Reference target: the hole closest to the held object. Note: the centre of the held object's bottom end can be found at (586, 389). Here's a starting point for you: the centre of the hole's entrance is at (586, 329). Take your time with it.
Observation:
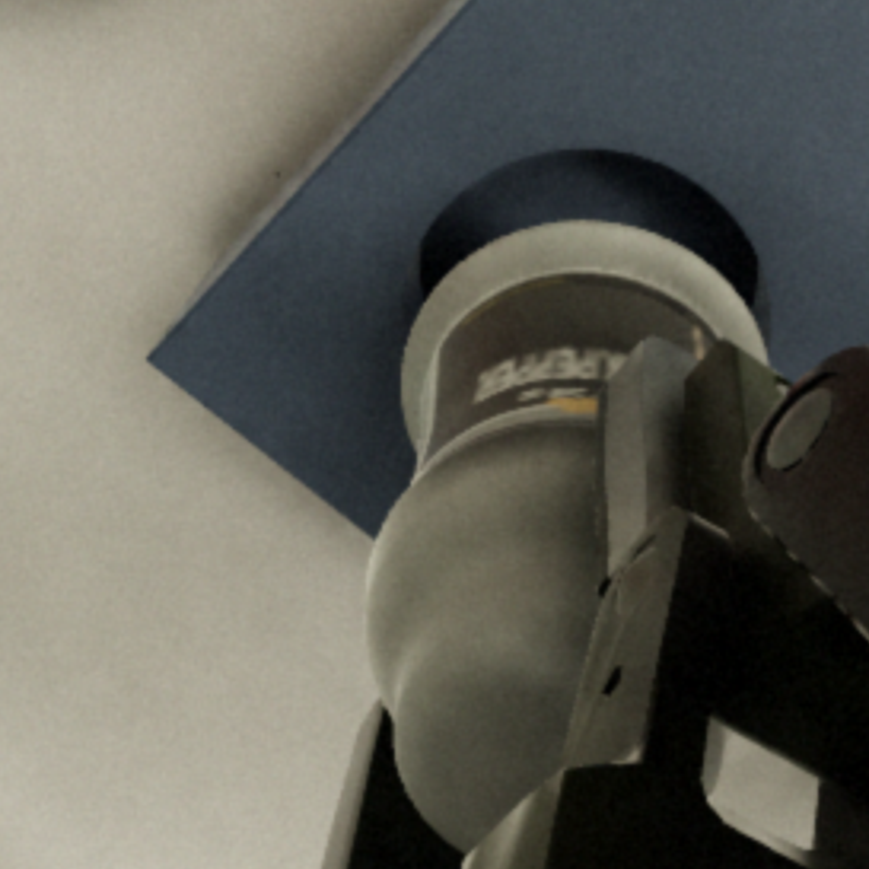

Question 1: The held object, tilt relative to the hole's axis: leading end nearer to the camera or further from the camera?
Nearer
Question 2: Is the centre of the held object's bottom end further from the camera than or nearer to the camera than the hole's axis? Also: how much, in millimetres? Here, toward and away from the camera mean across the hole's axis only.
Further, 0.1 mm
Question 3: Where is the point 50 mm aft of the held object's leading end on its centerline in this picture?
(569, 629)
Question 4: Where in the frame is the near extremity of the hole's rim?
(594, 148)
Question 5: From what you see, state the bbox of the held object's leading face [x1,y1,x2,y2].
[403, 218, 768, 543]
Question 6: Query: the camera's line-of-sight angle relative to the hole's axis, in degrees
21.3°
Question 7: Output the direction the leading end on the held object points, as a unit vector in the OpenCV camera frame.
[0.01, -0.45, 0.89]
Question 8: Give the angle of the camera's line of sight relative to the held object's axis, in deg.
27.1°
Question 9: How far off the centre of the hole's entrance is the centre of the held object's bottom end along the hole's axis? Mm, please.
20.0 mm
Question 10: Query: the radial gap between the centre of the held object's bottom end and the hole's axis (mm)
0.4 mm
